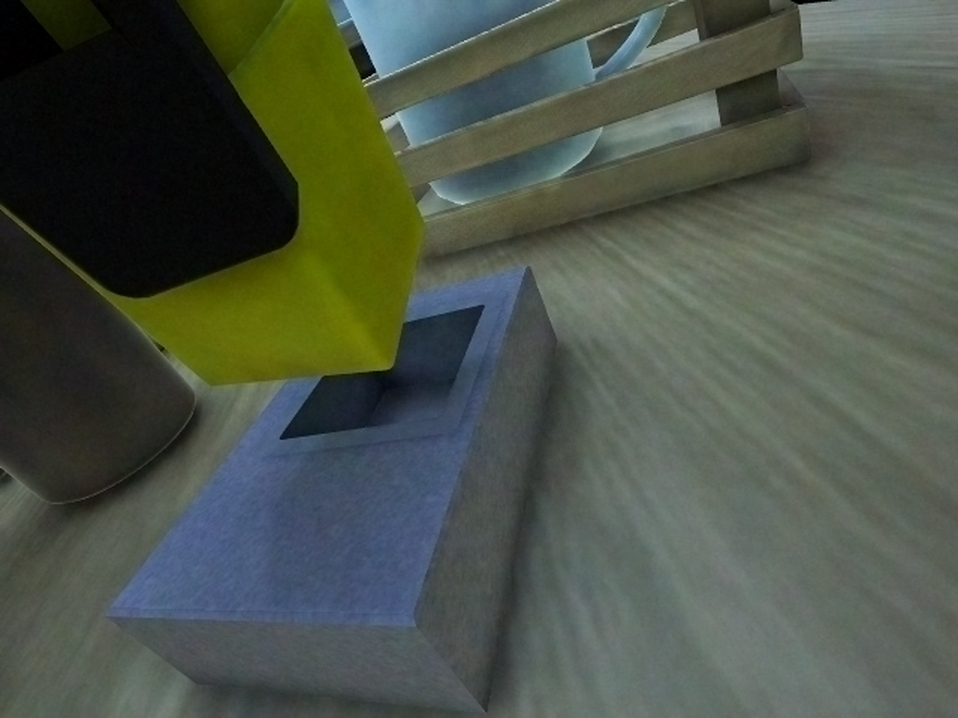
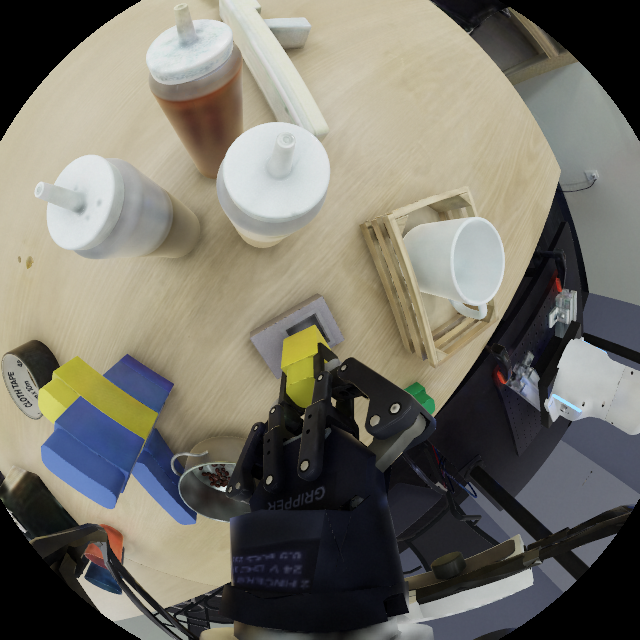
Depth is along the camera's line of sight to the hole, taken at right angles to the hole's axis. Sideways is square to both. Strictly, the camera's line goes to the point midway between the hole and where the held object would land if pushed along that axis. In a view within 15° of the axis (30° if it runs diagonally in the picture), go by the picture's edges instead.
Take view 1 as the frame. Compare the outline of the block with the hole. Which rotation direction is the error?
Counterclockwise

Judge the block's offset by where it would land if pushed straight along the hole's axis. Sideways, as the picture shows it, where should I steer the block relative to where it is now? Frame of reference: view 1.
Further right

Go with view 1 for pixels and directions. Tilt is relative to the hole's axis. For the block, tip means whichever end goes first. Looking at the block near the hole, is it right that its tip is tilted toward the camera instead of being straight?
No

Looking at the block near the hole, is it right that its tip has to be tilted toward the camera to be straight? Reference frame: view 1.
Yes

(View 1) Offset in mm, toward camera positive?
4 mm
